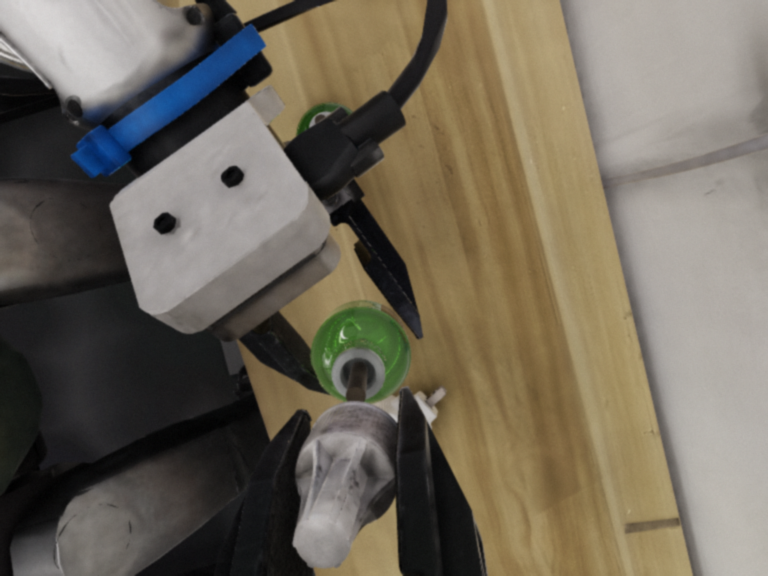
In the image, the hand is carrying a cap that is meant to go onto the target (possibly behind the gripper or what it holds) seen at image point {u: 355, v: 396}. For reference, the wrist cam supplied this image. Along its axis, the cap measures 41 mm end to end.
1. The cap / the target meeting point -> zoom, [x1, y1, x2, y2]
[300, 330, 480, 510]
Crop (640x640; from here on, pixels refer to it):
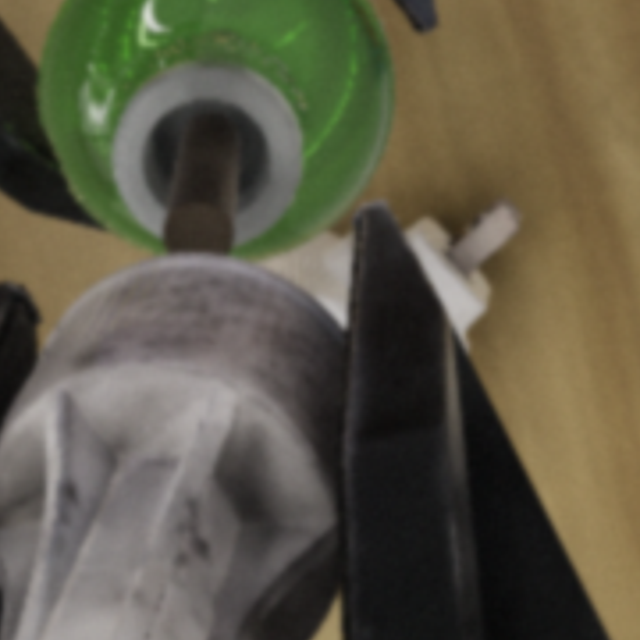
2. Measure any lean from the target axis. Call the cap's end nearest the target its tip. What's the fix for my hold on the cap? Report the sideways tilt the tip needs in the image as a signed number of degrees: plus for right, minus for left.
-8°
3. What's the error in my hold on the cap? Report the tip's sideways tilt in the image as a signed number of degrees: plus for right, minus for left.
8°
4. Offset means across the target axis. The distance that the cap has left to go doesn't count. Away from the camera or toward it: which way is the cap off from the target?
away
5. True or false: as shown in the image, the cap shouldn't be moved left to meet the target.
False
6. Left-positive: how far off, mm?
-2.0 mm
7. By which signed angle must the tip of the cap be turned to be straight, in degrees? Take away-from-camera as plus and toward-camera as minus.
+3°
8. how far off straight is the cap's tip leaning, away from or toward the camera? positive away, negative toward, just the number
-3°
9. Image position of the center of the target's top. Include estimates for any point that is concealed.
(198, 236)
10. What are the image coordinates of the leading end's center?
(203, 417)
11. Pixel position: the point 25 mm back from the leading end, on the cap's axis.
(135, 601)
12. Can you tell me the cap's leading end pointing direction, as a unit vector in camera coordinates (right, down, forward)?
[0.13, -0.16, 0.98]
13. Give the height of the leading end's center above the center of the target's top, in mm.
29.2 mm
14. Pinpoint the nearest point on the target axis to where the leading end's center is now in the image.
(184, 364)
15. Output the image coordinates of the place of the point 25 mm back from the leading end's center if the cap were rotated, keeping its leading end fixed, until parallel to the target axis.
(190, 592)
